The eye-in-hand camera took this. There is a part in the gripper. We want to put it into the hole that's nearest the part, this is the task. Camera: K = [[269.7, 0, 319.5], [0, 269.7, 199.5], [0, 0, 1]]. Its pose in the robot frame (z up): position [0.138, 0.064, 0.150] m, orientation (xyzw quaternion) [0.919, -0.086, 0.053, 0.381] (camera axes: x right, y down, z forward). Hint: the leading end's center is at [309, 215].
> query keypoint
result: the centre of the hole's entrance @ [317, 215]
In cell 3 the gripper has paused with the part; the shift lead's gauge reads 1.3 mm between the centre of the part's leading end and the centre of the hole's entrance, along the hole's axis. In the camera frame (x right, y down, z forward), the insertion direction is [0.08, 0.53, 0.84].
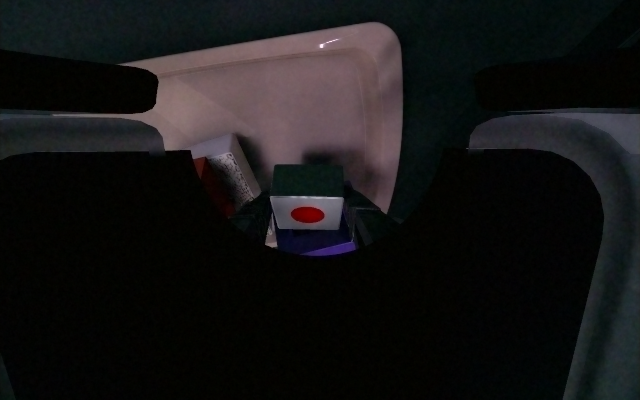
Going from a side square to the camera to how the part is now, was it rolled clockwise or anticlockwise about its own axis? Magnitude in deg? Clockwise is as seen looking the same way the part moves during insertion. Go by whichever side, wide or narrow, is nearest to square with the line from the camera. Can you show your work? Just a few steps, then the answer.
Across its leading end, its midline runs from [279, 215] to [339, 215]
Square to the camera, that would run from [279, 218] to [338, 212]
So it's rolled about 7° clockwise
Answer: 7° clockwise

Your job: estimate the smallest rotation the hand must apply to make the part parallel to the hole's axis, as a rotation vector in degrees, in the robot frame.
[0, -1, 4]

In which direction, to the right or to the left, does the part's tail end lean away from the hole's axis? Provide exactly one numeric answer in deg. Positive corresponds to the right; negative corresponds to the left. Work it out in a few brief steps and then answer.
Leading end at [309, 215]
30 mm back along its center line: [306, 187]
If it were straight, that would be at [303, 188]
The difference has a component of 3.9 px to the right
At about 1.88 px/mm, that's 3.9 / 1.88 = 2.1 mm
Its tail end leans asin(2.1 / 30) = 4° that way, so its leading end points to the left
Answer: 4

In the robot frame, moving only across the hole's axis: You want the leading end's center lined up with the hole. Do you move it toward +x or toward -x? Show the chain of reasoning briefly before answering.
Move to the right ≈ 5.0 mm, along [1.00, 0.00, -0.01]
Move further from the camera ≈ -0.4 mm, along [-0.01, 0.21, -0.98]
x: 5.0 × 1.0 + -0.4 × -0.01 = 5.0 mm
Answer: +x

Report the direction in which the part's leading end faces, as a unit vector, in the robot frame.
[-0.07, -0.98, -0.21]

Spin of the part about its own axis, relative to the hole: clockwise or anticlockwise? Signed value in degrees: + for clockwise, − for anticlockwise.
14

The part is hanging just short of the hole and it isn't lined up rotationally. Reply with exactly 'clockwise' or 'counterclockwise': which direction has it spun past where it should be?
clockwise

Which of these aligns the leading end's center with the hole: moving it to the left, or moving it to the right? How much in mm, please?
5.0 mm right

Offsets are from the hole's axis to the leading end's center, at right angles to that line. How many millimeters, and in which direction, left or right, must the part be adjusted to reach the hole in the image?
5.0 mm, right

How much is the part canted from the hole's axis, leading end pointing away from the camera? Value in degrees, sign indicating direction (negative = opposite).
0

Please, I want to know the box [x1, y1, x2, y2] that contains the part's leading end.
[278, 201, 339, 230]

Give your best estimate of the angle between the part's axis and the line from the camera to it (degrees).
30

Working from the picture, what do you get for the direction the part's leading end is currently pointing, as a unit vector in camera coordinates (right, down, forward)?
[0.01, 0.55, 0.84]

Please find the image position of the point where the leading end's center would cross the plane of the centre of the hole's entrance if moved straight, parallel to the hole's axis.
[309, 216]
